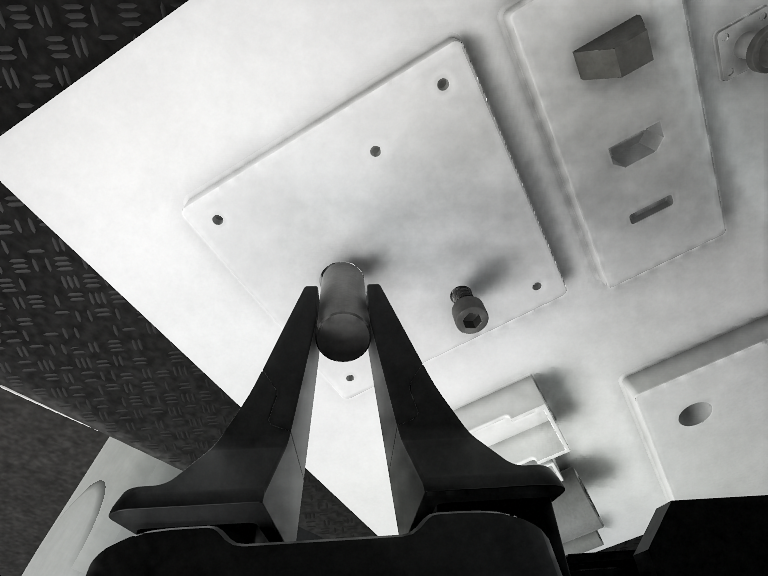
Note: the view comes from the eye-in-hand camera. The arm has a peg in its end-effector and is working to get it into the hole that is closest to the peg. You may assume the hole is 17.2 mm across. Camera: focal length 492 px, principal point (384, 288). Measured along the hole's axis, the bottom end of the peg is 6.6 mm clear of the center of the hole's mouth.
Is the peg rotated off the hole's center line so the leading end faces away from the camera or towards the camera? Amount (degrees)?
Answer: Away, 12 deg
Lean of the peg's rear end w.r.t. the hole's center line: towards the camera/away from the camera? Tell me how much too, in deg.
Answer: Towards, 12 deg
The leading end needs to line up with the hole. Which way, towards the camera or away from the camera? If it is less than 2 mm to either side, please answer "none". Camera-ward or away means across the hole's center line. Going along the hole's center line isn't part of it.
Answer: Away
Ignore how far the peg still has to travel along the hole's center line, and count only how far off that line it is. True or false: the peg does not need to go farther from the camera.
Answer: False
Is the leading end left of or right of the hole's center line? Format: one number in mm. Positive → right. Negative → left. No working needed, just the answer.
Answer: 0
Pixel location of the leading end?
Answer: (343, 282)
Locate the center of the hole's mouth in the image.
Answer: (342, 281)
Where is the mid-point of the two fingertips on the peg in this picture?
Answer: (338, 294)
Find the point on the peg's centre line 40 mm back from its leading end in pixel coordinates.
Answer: (343, 324)
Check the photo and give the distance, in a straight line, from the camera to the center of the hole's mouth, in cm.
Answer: 19.4 cm
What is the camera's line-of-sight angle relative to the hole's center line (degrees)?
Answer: 31 deg
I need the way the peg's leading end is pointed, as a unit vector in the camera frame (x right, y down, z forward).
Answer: [-0.08, -0.33, 0.94]
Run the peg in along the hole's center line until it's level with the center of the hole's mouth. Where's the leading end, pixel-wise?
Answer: (342, 273)
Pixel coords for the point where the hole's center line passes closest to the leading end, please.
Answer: (342, 290)
